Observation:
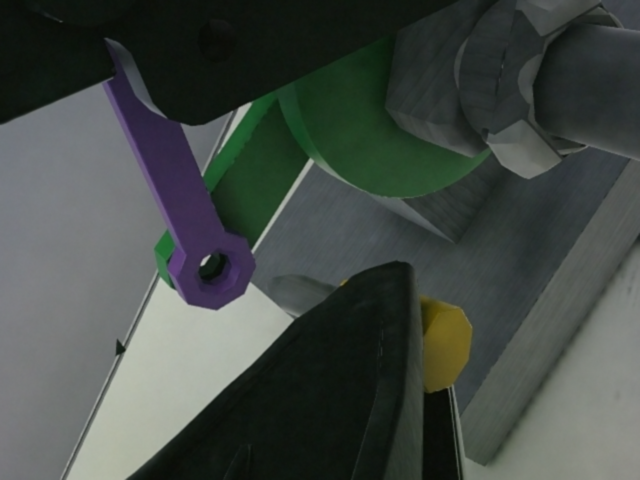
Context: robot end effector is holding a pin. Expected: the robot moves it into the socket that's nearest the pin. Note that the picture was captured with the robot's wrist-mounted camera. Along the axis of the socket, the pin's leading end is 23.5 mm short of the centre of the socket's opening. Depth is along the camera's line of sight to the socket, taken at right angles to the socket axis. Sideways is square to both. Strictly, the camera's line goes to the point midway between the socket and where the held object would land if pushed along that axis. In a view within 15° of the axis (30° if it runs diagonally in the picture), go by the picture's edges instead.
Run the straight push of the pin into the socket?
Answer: No. Swing the pin's rear end 12° toward the bottom of the picture and 3° toward the viewer, pivoting on its leading end. Shift the pin 4.9 mm toward the bottom of the picture and 4.2 mm away from the viewer. Then slide it straight in.
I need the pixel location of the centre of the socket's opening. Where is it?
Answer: [217, 271]
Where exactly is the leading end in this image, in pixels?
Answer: [271, 284]
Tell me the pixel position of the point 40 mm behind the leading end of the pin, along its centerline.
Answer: [431, 345]
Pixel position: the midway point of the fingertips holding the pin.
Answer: [349, 330]
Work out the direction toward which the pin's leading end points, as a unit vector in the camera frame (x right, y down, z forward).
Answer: [-0.67, -0.20, 0.72]
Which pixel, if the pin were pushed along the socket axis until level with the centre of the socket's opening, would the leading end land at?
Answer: [219, 244]
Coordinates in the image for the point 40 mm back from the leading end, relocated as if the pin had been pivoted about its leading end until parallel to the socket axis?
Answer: [395, 382]
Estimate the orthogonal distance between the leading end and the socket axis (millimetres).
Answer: 6.4 mm
